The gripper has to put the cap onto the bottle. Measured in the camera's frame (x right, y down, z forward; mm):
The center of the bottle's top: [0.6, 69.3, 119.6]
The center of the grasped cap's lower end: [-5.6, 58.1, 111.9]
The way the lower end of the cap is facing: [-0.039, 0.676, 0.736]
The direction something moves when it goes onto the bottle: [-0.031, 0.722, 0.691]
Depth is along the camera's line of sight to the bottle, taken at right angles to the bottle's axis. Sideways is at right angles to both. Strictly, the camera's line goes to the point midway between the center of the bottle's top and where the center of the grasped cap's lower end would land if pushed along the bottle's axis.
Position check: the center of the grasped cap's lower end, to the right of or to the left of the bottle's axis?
left

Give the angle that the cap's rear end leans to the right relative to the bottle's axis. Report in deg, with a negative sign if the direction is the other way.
1

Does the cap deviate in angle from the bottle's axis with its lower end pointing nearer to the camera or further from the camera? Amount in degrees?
4° further

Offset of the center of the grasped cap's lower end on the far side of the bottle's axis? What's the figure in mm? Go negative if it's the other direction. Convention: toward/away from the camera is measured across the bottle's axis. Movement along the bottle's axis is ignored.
2
